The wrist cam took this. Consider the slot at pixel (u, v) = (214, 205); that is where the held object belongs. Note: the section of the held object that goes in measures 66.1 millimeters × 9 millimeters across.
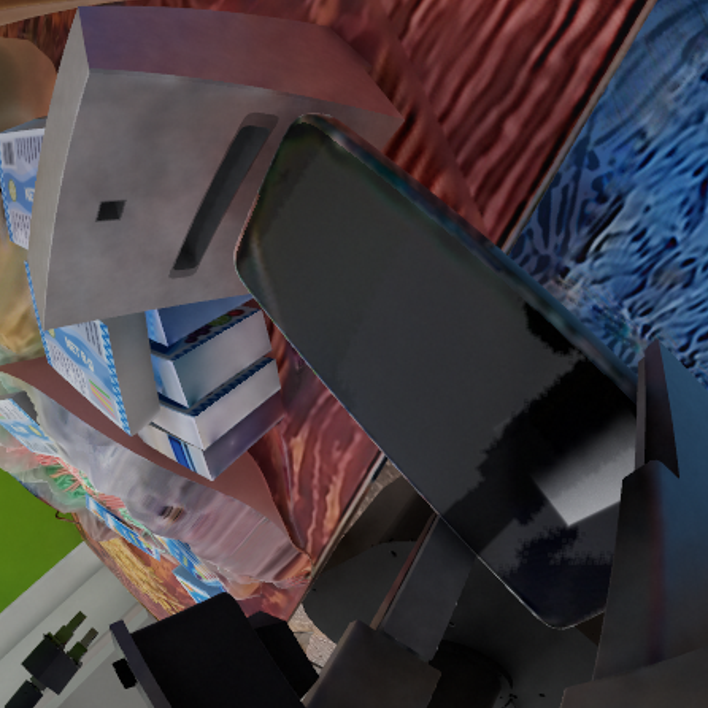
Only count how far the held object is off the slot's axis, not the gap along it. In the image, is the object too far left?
No
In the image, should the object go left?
Yes
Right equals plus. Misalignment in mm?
17 mm
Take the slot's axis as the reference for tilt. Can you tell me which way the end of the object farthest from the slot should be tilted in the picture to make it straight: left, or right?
Left
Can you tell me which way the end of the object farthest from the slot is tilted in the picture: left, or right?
Right
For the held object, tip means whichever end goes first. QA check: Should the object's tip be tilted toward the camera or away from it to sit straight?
The tip should be tilted 2° away from the camera.
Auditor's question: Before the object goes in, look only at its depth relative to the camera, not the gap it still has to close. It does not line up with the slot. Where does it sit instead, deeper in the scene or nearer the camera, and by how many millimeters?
Nearer the camera, 8 mm
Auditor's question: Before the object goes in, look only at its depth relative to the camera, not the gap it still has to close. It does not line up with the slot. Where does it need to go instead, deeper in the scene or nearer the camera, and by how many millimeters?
Deeper in the scene, 8 mm
